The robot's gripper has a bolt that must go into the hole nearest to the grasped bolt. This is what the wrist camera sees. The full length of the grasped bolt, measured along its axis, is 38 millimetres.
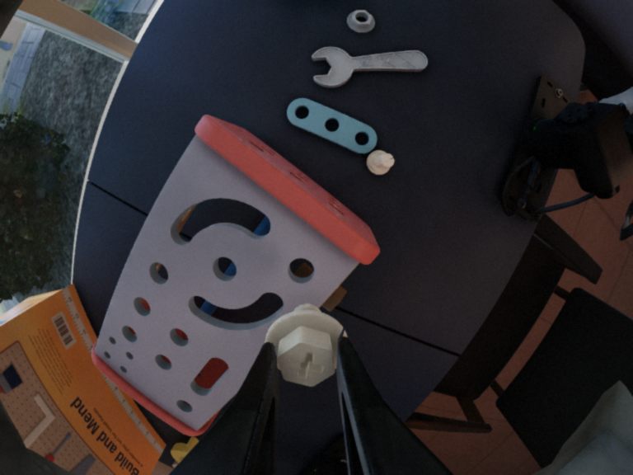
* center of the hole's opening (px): x=300, y=271
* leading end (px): x=306, y=314
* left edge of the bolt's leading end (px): x=292, y=312
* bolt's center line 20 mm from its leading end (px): x=305, y=338
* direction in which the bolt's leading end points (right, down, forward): [-0.02, -0.25, 0.97]
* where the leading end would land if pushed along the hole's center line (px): x=310, y=286
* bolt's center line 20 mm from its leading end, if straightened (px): x=303, y=337
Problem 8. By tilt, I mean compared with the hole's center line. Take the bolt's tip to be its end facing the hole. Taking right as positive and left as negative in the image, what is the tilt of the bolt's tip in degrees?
-4°
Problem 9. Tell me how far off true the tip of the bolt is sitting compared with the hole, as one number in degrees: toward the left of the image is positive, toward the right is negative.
4°
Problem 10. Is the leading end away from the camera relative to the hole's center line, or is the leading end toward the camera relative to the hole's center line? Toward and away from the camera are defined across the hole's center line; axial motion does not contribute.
away
